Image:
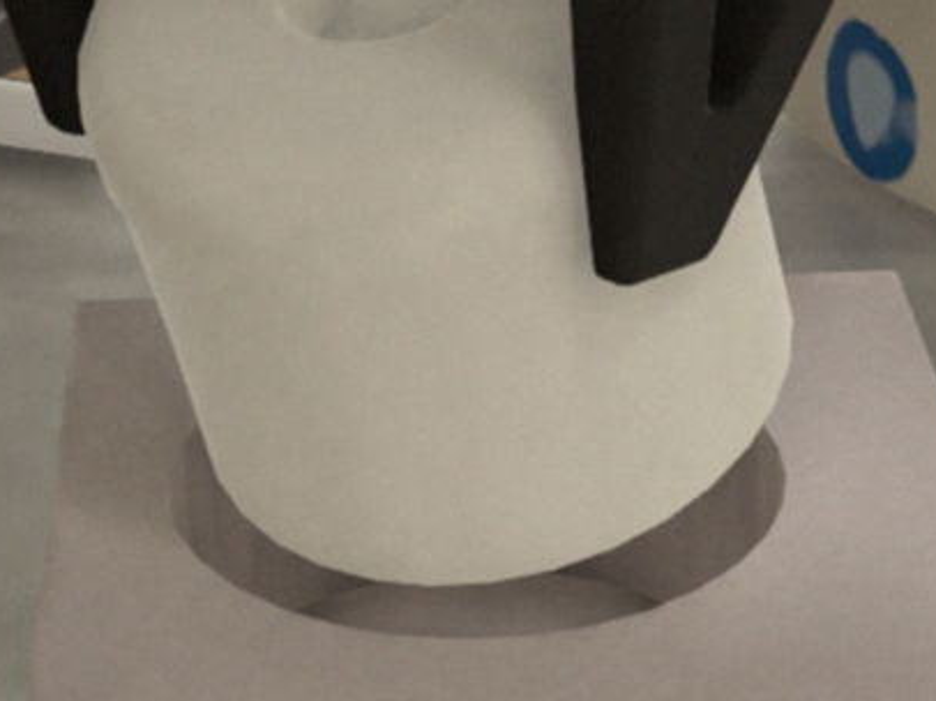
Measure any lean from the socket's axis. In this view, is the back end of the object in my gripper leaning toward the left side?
Yes
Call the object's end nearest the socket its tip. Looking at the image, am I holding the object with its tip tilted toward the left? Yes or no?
No
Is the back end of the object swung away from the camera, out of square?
No
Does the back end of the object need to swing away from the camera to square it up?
Yes
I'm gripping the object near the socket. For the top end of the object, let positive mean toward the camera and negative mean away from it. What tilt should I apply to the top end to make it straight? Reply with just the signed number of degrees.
-16
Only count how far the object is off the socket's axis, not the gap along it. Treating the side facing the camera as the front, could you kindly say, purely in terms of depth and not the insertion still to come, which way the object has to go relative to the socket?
Toward the front
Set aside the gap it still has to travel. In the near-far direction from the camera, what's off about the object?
It's too far from the camera.
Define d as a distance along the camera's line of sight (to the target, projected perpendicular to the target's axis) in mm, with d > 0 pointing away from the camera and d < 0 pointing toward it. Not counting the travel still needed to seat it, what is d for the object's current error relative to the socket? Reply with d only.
4.5
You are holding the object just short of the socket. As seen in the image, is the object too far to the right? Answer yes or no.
Yes
